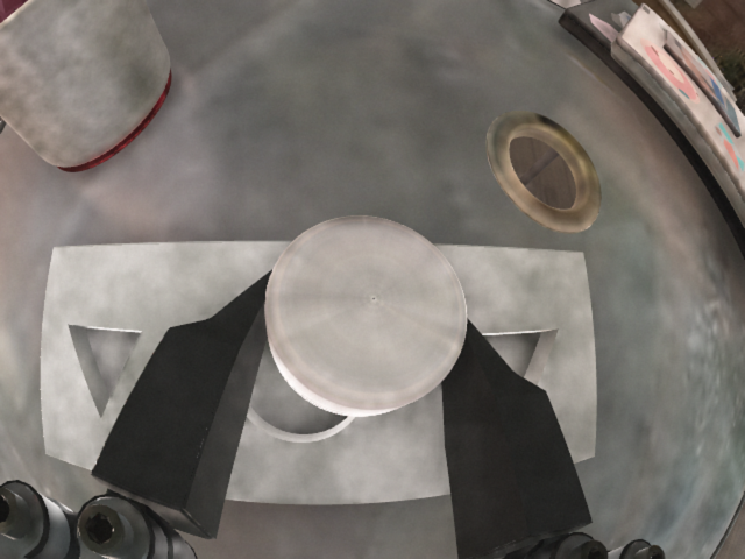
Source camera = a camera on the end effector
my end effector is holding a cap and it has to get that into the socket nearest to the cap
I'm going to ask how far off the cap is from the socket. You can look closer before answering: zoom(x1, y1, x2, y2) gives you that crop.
zoom(150, 199, 510, 559)
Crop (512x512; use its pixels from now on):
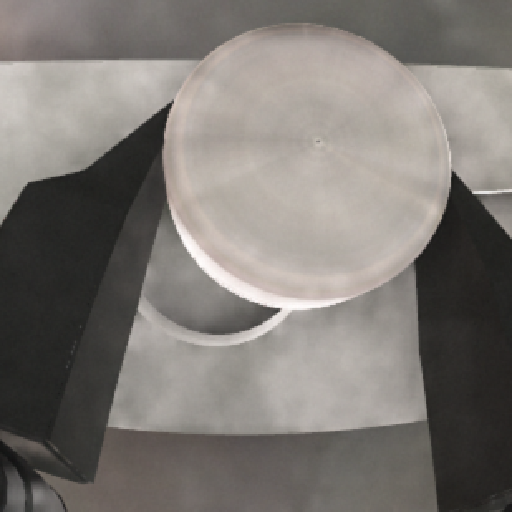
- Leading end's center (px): (295, 182)
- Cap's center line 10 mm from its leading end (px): (306, 163)
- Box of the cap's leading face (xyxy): [168, 73, 411, 309]
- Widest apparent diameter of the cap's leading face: 247 px
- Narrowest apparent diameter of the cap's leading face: 231 px
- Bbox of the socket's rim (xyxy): [113, 146, 313, 346]
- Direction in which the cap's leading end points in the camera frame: [-0.21, 0.43, 0.88]
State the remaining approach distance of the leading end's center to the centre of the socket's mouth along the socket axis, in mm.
Hard to tell when looking along the axis: probably 18 to 29 mm. A side view would help.
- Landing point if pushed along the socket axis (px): (287, 191)
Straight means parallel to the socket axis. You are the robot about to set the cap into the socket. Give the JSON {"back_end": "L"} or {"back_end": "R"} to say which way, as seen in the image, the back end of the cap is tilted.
{"back_end": "R"}
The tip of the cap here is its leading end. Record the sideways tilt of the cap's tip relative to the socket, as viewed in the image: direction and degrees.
Left, 5°
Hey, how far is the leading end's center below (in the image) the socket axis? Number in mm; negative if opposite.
-12
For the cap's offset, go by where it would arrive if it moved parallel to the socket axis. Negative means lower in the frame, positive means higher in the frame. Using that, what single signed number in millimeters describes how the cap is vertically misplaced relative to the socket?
+12 mm
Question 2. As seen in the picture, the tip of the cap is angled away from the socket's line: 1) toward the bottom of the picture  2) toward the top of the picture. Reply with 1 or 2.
1
